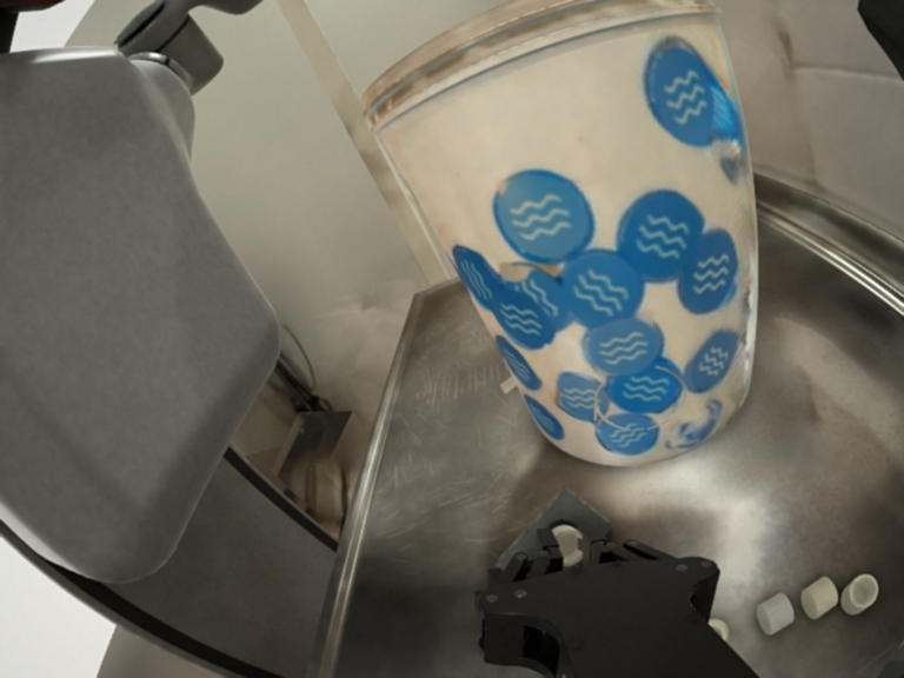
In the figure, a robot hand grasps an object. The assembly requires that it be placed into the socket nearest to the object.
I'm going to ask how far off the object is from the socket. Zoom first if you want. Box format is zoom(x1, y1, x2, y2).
zoom(500, 490, 620, 610)
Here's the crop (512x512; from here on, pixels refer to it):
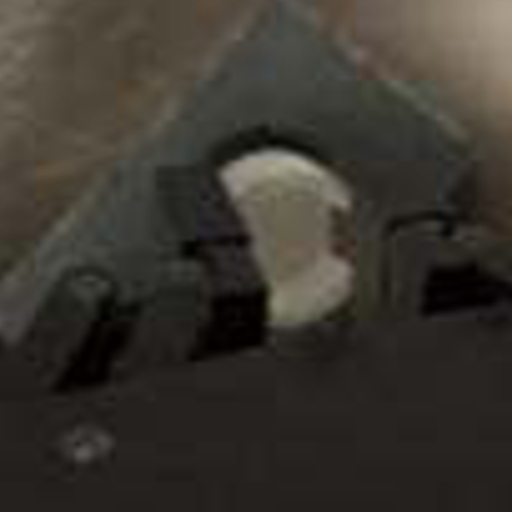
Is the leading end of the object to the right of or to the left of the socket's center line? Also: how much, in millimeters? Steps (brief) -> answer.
Leading end at (264, 224), socket at (259, 198)
Gap along the axis ≈ 14.5 mm
Pushed straight in, it lands at (260, 195)
Its miss has a component of 0.8 px to the right
Scale that way ≈ 7.7 px/mm
Offset = 0.8 / 7.7 = 0.1 mm
So: 0.1 mm right
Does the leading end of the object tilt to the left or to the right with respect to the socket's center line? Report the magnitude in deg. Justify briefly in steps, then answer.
Leading end at (264, 224)
10 mm back along its center line: (283, 241)
If it were straight, that would be at (267, 246)
The difference has a component of 15.7 px to the right
At about 8.64 px/mm, that's 15.7 / 8.64 = 1.8 mm
Its rear end leans asin(1.8 / 10) = 10° that way, so its leading end points to the left
So: 10 deg left
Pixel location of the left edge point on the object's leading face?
(188, 229)
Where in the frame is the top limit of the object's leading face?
(265, 150)
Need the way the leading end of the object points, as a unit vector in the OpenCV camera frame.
[0.05, 0.30, 0.95]
